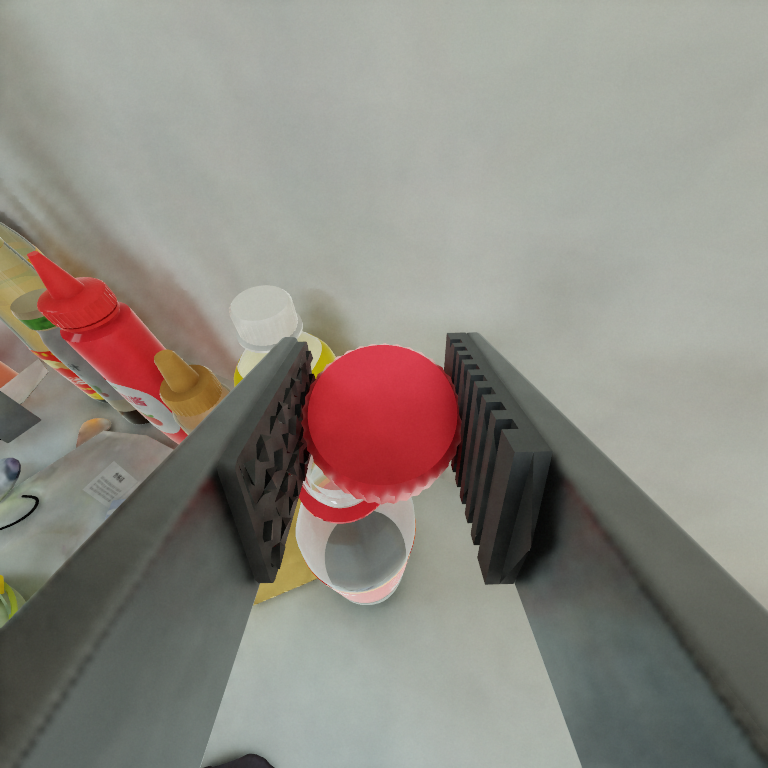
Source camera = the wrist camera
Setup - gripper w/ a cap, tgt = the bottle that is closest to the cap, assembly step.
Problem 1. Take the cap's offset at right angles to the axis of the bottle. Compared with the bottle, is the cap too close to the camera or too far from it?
Too close

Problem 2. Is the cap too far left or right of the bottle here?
right

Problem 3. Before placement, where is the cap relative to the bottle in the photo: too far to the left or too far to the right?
It's too far to the right.

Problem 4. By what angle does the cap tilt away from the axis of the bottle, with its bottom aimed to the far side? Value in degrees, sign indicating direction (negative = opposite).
11

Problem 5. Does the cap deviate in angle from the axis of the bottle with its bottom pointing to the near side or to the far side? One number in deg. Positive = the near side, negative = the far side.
-11

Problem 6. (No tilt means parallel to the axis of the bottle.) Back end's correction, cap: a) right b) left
a

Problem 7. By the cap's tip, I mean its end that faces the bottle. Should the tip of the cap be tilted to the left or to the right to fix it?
The tip should be tilted to the left.

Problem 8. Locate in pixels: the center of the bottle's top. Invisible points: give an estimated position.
(338, 452)

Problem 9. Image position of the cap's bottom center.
(383, 434)

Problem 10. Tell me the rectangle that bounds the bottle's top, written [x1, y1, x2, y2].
[295, 416, 380, 495]

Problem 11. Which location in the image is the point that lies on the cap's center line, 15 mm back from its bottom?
(382, 410)

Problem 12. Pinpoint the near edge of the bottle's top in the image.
(342, 495)

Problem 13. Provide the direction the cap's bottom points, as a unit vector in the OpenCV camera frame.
[0.01, 0.44, 0.90]

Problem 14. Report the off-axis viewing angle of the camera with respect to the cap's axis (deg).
17 degrees

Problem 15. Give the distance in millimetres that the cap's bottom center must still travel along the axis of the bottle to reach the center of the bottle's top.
22.8 mm

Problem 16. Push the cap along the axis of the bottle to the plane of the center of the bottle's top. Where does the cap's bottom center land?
(383, 472)
